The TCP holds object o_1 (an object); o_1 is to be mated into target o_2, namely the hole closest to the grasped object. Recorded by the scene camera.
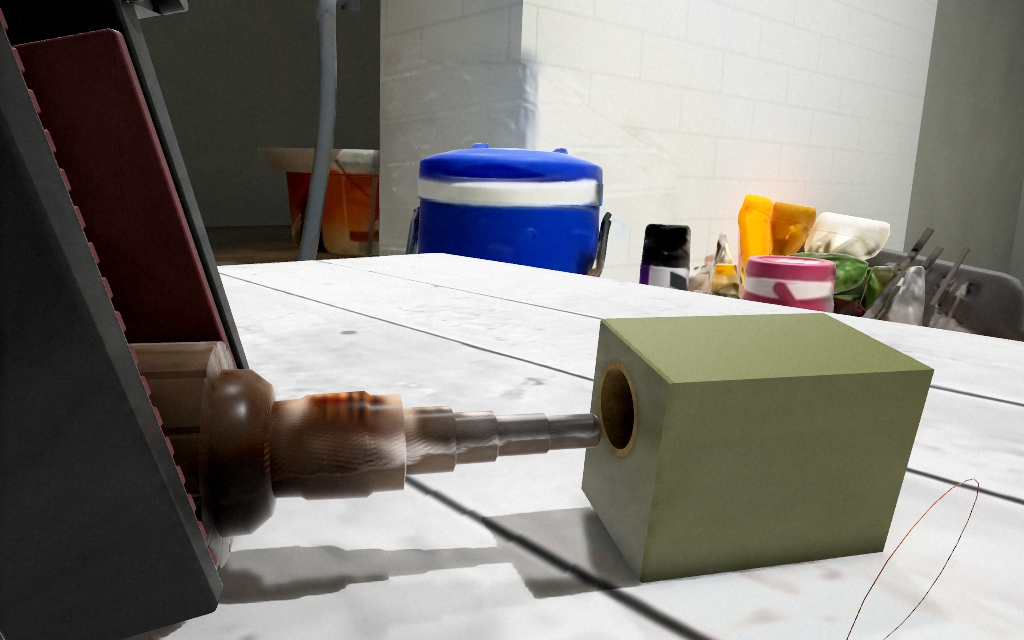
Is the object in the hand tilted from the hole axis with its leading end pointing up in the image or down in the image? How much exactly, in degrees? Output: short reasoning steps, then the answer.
Leading end at (596, 430)
50 mm back along its center line: (287, 448)
If it were straight, that would be at (285, 451)
The difference has a component of 3.0 px up in the image
At about 6.66 px/mm, that's 3.0 / 6.66 = 0.5 mm
Its rear end leans asin(0.5 / 50) = 1° that way, so its leading end points down in the image
So: down, 1°

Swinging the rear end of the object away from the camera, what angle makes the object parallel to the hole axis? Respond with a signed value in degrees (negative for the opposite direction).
-4

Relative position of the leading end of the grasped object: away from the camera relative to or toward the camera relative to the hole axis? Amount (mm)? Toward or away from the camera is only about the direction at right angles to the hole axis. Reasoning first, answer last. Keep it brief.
Leading end at (596, 430), hole at (616, 408)
Gap along the axis ≈ 4.6 mm
Pushed straight in, it lands at (621, 428)
Its miss has a component of 3.6 px toward the camera
Scale that way ≈ 2.33 px/mm
Offset = 3.6 / 2.33 = 1.5 mm
So: toward, 1.5 mm

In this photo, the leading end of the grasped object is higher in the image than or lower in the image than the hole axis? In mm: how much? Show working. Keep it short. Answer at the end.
Leading end at (596, 430), hole at (616, 408)
Gap along the axis ≈ 4.6 mm
Pushed straight in, it lands at (621, 428)
Its miss has a component of 20.4 px down in the image
Scale that way ≈ 5.9 px/mm
Offset = 20.4 / 5.9 = 3.5 mm
So: lower, 3.5 mm

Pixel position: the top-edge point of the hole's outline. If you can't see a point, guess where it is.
(613, 367)

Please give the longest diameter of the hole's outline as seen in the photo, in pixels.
82 px

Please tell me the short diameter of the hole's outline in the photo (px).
32 px

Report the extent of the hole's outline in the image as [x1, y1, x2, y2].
[600, 367, 633, 449]

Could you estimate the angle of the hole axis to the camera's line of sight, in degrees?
67°

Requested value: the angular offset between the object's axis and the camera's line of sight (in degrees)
72°

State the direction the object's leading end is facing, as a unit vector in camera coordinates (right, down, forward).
[0.98, -0.03, 0.21]

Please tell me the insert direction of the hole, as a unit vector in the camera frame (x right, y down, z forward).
[0.96, -0.02, 0.27]
